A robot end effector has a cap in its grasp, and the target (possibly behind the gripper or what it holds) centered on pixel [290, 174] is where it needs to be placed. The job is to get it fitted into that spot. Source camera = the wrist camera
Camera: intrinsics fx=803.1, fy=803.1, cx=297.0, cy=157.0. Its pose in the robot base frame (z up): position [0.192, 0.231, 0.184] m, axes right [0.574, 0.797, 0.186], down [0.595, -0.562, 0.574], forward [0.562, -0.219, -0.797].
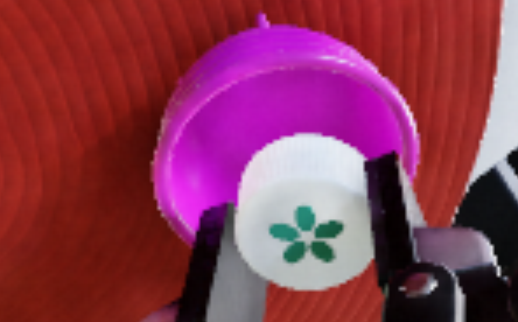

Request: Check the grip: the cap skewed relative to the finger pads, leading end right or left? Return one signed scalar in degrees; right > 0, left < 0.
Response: 0
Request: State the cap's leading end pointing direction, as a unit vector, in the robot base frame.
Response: [0.18, 0.14, -0.97]
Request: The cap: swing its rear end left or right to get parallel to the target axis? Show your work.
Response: Leading end at (308, 191)
10 mm back along its center line: (307, 219)
If it were straight, that would be at (318, 220)
The difference has a component of 9.5 px left
At about 4.84 px/mm, that's 9.5 / 4.84 = 2.0 mm
Its rear end leans asin(2.0 / 10) = 12° that way, so its leading end points right
Final answer: right
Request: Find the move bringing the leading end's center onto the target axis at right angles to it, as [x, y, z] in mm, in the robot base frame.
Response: [-2.4, -2.0, 0.0]
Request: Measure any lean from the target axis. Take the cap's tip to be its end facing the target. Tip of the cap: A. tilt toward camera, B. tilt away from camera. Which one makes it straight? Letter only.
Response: A
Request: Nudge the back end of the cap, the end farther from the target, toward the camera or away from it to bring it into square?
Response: Away from it
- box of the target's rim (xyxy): [168, 68, 406, 263]
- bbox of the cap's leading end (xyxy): [240, 132, 377, 245]
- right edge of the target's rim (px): (406, 138)
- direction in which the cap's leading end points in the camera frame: [0.03, -0.53, 0.84]
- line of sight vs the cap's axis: 35°
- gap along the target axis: 5.7 mm
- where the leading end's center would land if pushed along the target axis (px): (303, 175)
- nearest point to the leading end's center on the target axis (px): (295, 190)
